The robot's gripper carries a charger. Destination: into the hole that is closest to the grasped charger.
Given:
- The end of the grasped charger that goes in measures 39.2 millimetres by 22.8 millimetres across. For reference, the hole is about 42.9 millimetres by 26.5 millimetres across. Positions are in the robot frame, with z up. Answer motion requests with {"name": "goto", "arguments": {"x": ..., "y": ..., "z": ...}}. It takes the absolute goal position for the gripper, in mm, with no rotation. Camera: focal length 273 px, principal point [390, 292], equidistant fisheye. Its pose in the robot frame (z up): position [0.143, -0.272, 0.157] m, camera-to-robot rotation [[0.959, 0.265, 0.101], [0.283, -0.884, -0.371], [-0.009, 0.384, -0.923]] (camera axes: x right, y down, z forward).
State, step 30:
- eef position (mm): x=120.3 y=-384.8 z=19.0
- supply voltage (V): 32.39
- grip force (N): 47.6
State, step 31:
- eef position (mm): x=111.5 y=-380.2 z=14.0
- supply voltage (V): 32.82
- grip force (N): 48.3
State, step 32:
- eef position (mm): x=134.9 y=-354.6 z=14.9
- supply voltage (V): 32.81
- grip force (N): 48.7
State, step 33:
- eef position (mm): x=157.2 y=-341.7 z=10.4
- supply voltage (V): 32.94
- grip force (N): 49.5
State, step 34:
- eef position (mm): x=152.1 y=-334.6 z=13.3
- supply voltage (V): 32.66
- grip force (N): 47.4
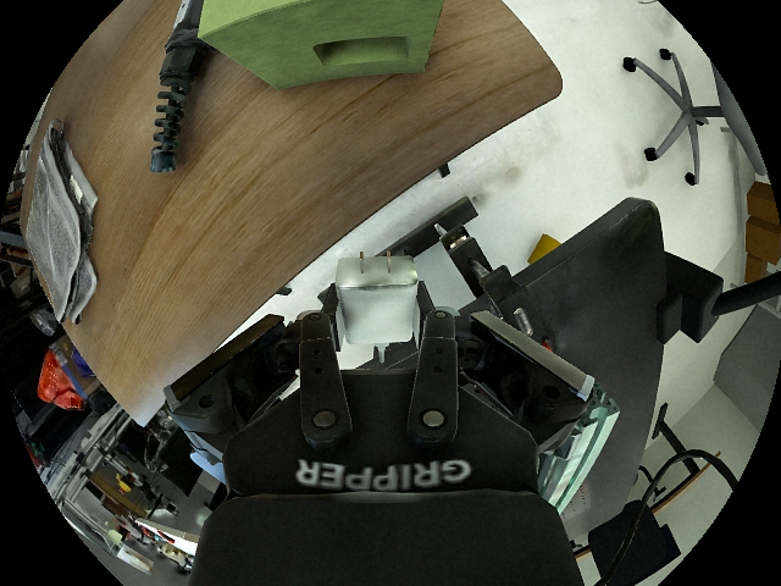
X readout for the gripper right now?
152.1 mm
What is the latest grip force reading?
47.4 N
